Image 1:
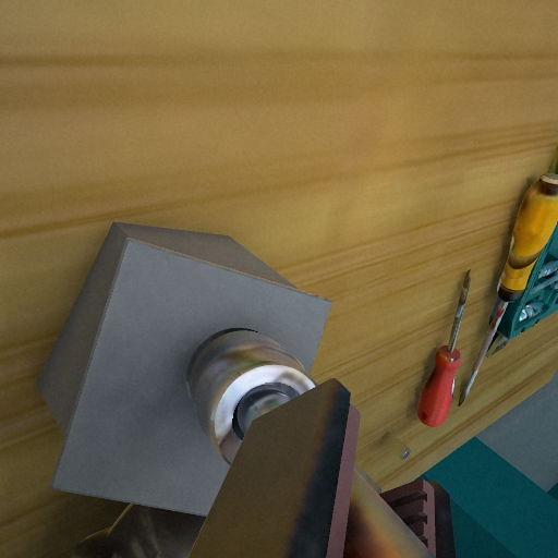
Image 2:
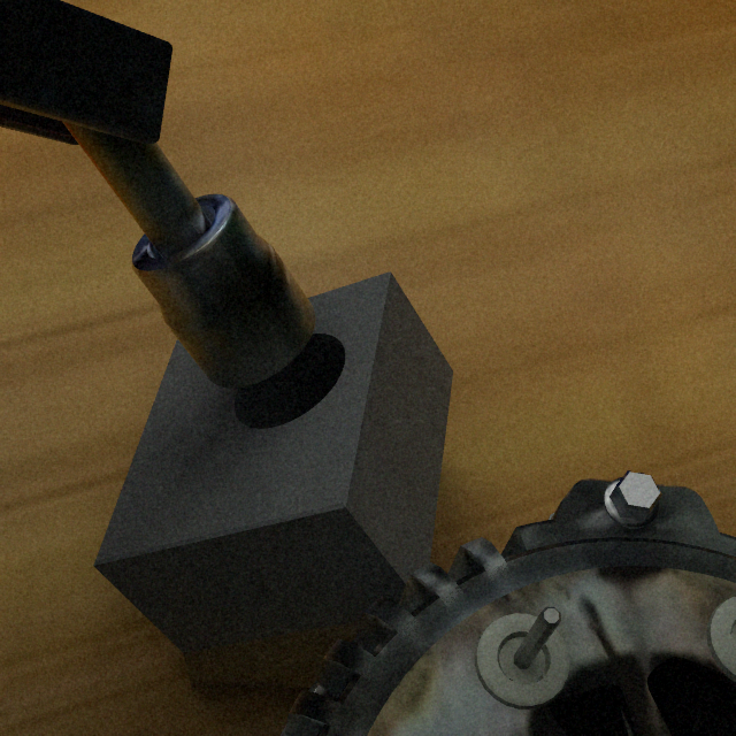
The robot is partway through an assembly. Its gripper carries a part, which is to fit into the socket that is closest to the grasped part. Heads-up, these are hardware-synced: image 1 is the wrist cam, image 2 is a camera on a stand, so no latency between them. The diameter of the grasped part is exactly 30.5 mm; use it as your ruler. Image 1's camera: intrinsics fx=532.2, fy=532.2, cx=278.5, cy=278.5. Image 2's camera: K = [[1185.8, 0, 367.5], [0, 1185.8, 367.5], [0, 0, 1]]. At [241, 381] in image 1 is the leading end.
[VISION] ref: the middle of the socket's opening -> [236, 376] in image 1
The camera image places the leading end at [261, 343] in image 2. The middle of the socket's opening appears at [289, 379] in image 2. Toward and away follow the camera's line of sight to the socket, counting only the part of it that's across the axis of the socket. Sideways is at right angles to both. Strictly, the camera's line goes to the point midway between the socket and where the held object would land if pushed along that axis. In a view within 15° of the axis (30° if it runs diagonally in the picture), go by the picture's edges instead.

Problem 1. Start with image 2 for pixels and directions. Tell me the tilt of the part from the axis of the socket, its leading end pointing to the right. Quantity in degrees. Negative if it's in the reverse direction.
-1
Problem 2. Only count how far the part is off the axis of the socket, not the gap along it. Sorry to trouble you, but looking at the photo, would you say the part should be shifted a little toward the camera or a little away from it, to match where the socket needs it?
toward
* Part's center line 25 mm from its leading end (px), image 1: [260, 406]
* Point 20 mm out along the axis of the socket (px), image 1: [248, 395]
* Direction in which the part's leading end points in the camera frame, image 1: [-0.26, -0.07, 0.96]
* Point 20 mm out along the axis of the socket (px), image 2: [246, 323]
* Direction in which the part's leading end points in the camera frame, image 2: [0.46, 0.69, 0.56]
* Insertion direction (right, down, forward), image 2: [0.46, 0.68, 0.57]
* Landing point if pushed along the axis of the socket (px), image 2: [286, 376]
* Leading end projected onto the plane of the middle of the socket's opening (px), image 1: [234, 371]
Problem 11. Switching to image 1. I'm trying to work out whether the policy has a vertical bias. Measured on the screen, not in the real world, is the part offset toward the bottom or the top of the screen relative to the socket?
Top
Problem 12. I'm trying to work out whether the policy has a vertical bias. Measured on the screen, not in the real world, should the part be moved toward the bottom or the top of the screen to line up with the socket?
Bottom
